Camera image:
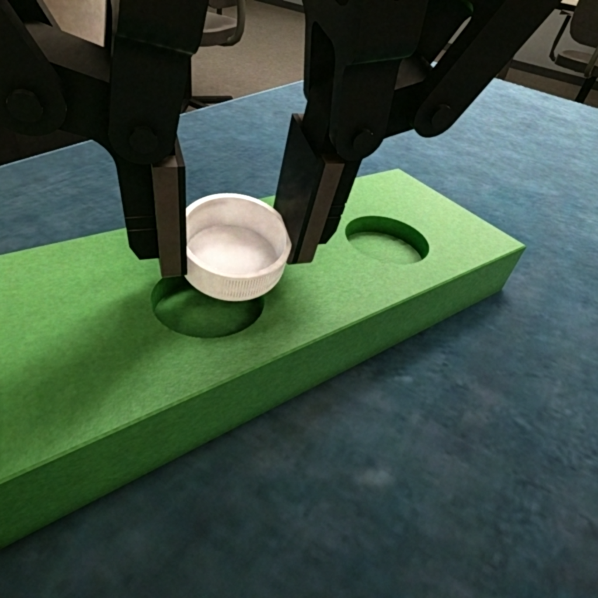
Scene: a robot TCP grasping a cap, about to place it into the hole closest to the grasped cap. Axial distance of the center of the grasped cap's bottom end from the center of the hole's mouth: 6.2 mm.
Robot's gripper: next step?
Swing the cap's rear end 3° left and 13° away from the camera, pivoting on its bottom. Move the cap 6.5 mm left and 9.4 mm towards the camera. Then slide it straight in.

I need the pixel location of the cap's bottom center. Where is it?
x=231, y=262

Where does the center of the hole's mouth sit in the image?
x=208, y=297

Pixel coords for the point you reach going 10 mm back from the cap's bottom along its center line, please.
x=234, y=240

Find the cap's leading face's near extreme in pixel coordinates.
x=230, y=303

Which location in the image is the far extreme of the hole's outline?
x=210, y=263

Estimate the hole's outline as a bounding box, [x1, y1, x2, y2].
[150, 263, 264, 338]

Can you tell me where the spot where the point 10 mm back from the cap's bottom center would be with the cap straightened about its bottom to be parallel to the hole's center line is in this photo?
x=232, y=234

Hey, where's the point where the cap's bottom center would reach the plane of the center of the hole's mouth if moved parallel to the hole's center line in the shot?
x=230, y=278
